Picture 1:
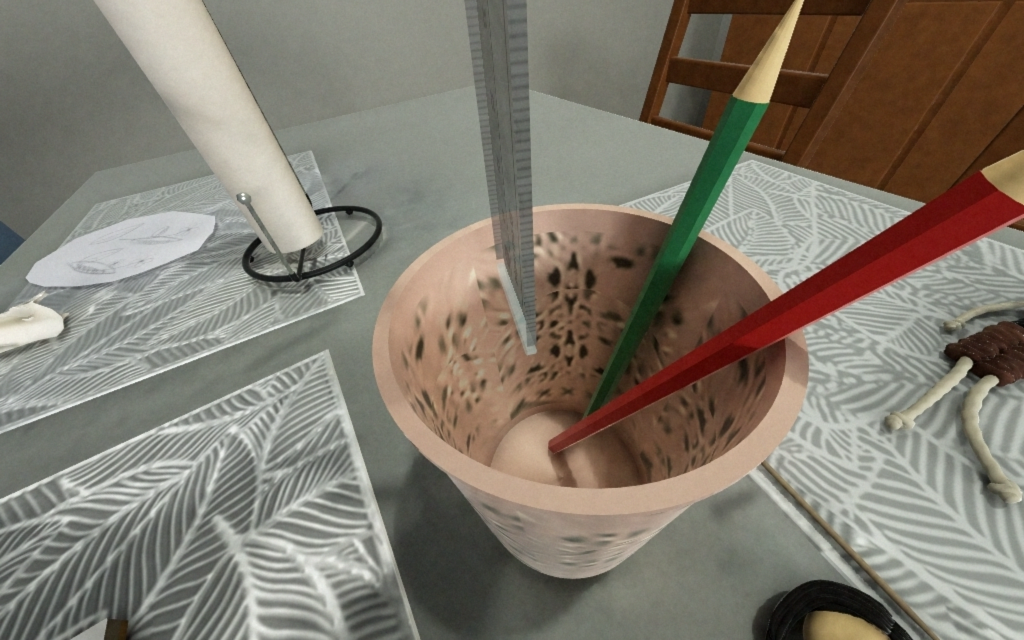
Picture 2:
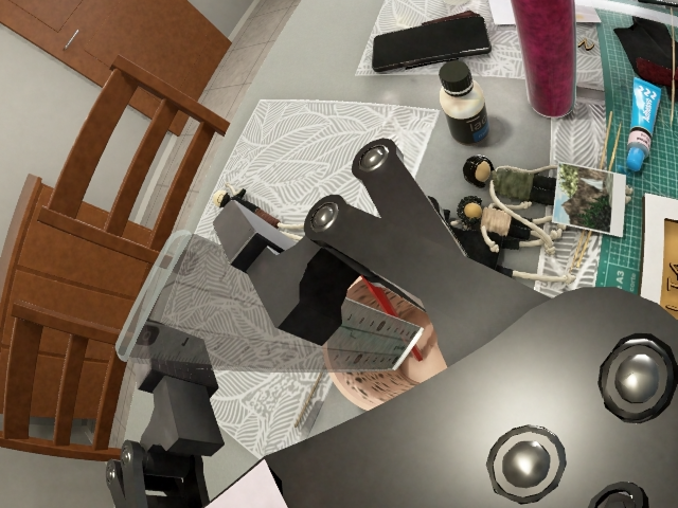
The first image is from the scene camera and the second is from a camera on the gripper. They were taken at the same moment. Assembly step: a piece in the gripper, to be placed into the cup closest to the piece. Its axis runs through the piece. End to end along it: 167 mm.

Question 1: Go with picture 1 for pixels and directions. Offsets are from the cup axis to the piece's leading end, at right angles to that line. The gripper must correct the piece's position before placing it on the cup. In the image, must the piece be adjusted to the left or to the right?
To the right
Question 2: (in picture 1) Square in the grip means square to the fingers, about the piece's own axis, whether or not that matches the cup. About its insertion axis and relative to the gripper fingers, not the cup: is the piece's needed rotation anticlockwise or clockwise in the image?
clockwise
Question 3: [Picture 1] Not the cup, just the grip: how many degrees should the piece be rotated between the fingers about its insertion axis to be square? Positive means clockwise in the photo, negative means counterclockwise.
9°
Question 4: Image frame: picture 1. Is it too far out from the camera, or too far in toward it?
Too far in toward the camera, 5.8 mm.
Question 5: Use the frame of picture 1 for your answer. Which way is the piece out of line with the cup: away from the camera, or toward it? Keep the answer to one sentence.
It is out of line toward the camera.
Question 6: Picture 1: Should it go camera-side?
No.
